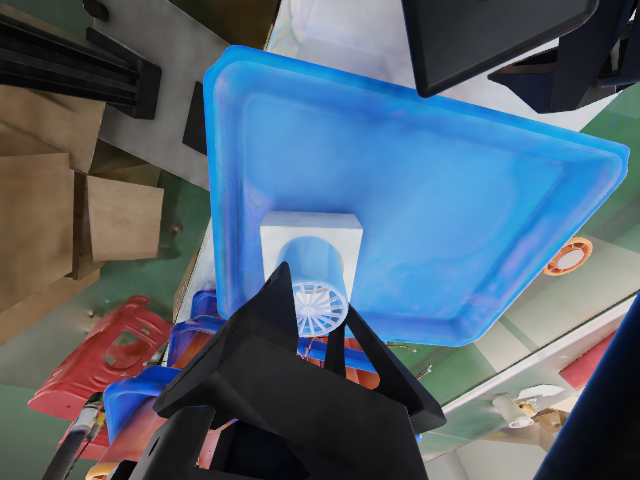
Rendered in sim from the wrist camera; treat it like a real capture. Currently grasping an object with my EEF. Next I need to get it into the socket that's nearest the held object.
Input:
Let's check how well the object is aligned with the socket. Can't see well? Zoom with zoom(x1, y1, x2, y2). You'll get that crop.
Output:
zoom(240, 200, 380, 340)
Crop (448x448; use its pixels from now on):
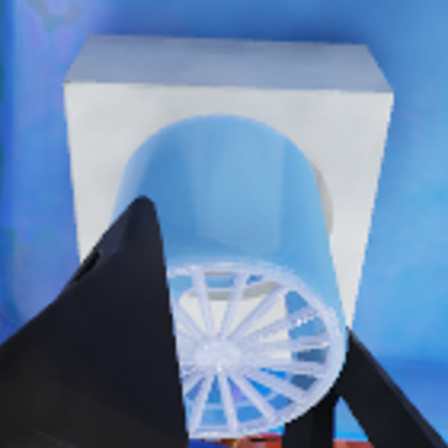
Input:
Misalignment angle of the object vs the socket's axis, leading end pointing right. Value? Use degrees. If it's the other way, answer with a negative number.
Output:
0
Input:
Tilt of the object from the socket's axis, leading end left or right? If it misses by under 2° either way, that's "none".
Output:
none
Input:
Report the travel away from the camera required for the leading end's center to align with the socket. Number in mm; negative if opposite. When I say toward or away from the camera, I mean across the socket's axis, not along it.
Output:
8.5
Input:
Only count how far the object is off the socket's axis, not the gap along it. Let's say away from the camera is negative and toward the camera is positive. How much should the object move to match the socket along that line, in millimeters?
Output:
-8.5 mm
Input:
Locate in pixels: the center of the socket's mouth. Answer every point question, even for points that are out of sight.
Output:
(228, 222)
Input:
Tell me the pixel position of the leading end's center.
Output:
(218, 202)
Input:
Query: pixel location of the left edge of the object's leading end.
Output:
(118, 203)
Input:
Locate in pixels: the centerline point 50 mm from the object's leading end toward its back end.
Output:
(216, 341)
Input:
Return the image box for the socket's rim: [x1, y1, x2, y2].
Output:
[122, 129, 333, 301]
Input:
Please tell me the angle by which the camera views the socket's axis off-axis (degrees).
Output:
37°
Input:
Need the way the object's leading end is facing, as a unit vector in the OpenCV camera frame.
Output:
[-0.04, -0.48, 0.88]
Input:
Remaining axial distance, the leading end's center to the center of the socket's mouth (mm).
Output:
1.9 mm
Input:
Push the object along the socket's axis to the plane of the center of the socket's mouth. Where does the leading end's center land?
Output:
(218, 198)
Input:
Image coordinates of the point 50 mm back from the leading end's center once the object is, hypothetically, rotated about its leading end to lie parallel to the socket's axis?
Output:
(218, 340)
